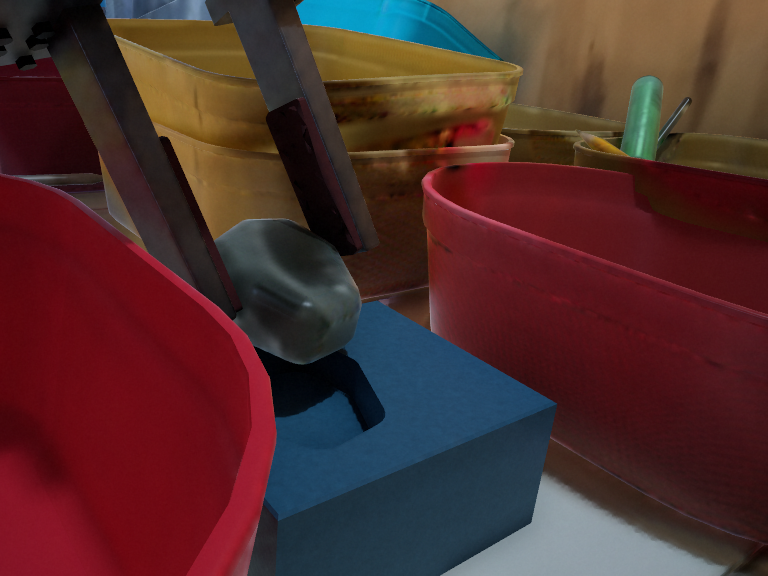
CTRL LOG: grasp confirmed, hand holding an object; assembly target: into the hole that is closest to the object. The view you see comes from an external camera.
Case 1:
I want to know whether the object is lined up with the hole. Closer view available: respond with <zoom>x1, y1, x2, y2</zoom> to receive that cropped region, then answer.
<zoom>120, 140, 460, 480</zoom>
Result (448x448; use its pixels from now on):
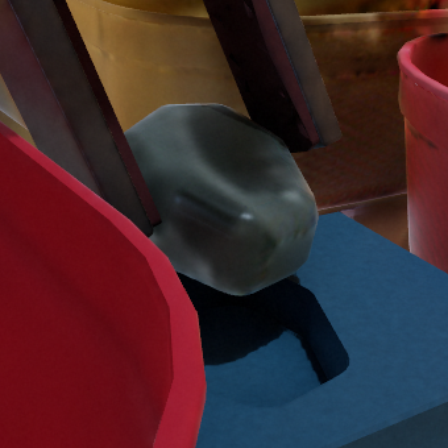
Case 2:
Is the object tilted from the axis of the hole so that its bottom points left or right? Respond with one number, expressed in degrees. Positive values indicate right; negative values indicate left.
-7.7
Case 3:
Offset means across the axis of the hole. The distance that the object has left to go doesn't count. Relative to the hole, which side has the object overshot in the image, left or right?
Left
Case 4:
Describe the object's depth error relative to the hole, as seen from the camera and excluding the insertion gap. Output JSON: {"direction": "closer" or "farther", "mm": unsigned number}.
{"direction": "farther", "mm": 24.6}
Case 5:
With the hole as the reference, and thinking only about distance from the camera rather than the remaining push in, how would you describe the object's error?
Further from the camera than the target
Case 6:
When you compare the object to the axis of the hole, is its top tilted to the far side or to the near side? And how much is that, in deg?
near side, 9.2°
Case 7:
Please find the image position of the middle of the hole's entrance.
[239, 322]
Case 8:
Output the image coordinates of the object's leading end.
[212, 228]
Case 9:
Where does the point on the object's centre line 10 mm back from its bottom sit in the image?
[221, 184]
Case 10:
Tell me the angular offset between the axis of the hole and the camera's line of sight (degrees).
60.2°
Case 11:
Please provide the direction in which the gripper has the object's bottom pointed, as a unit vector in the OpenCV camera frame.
[-0.24, 0.85, 0.47]
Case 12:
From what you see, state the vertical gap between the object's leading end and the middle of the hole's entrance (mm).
6.1 mm
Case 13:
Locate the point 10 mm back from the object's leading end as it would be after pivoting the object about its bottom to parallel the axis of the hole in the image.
[214, 179]
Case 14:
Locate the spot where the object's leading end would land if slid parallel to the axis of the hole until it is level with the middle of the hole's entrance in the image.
[211, 257]
